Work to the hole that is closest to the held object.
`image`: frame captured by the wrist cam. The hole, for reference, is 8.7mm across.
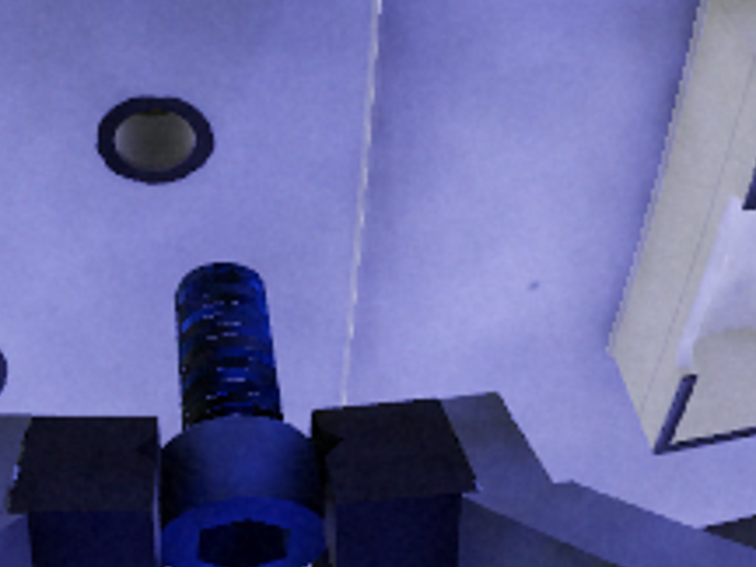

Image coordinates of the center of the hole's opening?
(154, 141)
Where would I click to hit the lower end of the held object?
(219, 290)
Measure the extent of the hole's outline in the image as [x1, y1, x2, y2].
[114, 109, 195, 171]
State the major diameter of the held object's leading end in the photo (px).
91
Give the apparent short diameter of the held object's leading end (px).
63
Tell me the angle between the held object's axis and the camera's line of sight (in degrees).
44
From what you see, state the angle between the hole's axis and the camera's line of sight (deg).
39
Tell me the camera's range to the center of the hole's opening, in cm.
13.1 cm
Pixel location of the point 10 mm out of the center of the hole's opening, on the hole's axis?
(157, 202)
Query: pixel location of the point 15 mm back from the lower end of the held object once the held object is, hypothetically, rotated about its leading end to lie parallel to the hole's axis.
(232, 420)
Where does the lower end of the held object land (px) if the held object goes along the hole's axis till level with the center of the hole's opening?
(202, 114)
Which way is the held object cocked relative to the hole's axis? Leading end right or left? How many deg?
1 deg right
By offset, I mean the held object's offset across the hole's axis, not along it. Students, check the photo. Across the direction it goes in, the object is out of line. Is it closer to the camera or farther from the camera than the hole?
Closer
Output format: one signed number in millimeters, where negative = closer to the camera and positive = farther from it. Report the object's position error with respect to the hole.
-3
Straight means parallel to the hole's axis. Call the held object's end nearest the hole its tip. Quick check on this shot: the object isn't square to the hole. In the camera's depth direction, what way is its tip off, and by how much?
Away from the camera, 2°
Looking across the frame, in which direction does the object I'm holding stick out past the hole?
To the right.
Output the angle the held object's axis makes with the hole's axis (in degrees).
2
